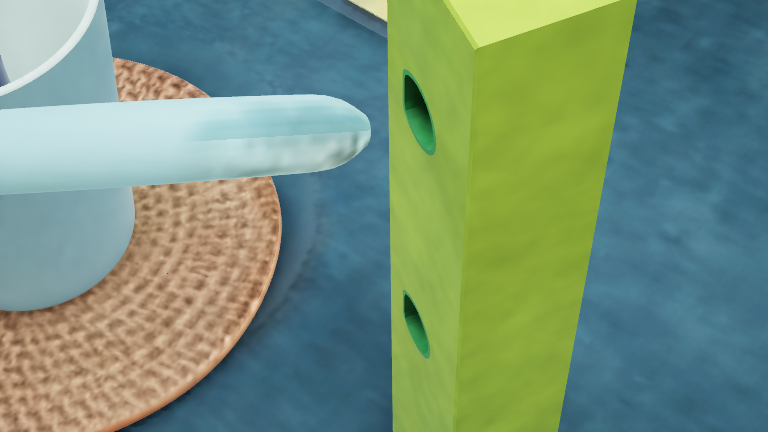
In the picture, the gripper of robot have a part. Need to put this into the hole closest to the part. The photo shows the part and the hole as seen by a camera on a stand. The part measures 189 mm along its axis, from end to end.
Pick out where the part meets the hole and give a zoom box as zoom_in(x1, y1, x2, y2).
zoom_in(80, 0, 470, 390)
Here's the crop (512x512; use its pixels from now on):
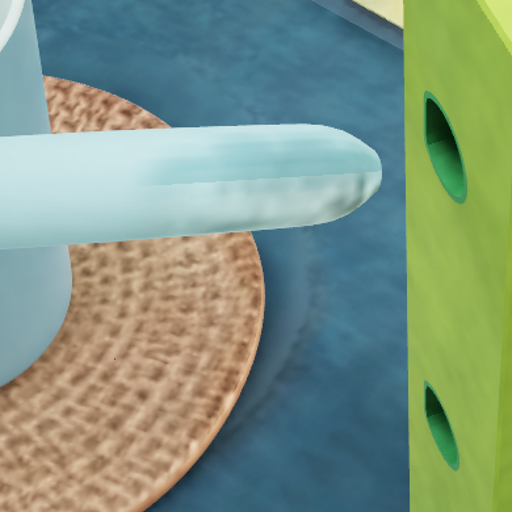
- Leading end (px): (370, 171)
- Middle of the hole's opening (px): (442, 147)
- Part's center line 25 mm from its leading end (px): (215, 180)
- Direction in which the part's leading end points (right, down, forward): [0.85, -0.08, 0.52]
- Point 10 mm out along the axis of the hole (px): (379, 168)
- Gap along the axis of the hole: 11.4 mm
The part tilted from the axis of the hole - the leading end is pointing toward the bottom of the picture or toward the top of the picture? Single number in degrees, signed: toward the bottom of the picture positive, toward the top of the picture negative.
13
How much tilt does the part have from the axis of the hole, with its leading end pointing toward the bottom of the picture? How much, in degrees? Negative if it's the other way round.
13
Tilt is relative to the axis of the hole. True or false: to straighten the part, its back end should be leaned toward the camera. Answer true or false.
false
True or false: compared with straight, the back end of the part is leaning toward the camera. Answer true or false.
true
